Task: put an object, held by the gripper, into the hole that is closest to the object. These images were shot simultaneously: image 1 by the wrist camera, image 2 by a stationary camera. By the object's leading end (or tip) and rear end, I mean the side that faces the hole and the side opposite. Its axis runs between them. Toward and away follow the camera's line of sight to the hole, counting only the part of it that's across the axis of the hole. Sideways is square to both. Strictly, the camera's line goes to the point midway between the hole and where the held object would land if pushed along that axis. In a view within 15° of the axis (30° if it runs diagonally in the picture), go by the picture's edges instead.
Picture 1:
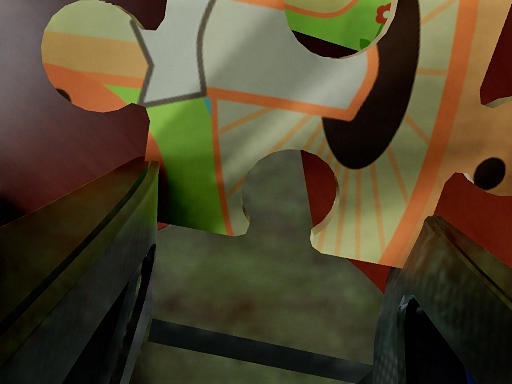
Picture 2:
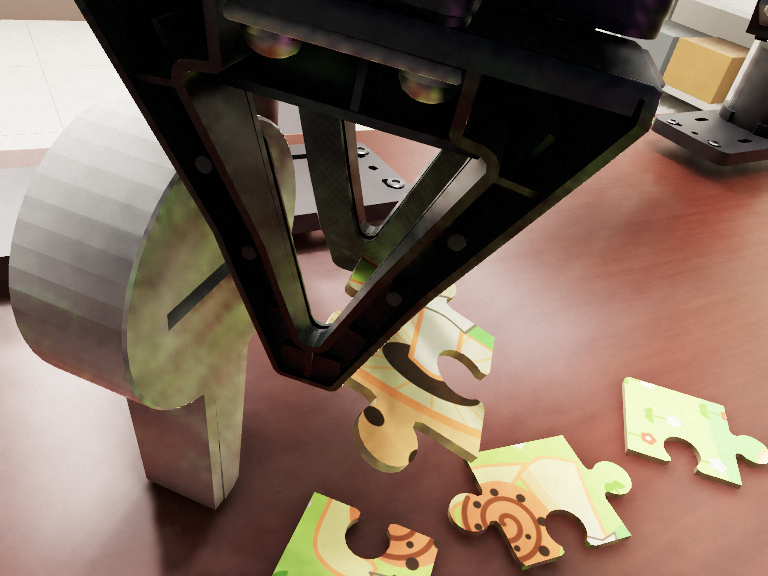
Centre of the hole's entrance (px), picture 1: (269, 354)
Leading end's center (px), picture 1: (277, 241)
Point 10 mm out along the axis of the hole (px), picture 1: (289, 325)
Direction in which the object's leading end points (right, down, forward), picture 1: [-0.21, 0.92, 0.32]
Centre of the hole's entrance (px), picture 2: (227, 267)
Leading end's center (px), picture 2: (339, 299)
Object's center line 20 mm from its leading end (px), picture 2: (411, 346)
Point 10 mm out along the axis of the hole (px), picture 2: (267, 282)
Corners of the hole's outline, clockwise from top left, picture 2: (167, 314), (274, 216), (273, 231), (168, 331)
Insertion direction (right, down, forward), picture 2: [-0.93, -0.33, 0.19]
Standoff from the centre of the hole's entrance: 24 mm
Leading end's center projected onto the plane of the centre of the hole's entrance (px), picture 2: (244, 265)
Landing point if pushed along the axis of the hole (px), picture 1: (231, 325)
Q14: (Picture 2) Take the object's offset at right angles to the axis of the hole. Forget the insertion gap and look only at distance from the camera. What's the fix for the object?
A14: Move it toward the camera.
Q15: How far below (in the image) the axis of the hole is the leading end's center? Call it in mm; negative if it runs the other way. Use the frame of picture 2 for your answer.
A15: -2
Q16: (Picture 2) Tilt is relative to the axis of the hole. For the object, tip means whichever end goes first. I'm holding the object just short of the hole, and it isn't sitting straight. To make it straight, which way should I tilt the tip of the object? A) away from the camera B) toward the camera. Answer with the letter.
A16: A
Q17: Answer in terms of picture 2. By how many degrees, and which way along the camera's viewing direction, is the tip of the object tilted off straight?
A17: 19.5° toward the camera
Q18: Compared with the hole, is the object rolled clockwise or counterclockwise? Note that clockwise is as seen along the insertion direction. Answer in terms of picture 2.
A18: Clockwise
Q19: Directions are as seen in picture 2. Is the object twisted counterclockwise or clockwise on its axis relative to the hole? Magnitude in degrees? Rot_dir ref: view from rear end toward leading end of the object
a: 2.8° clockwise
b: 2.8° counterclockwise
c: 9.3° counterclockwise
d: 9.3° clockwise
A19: a
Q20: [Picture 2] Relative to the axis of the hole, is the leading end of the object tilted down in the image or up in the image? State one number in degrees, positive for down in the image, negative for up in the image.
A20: -13.0
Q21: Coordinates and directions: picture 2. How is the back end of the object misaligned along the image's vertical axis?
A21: Tilted down
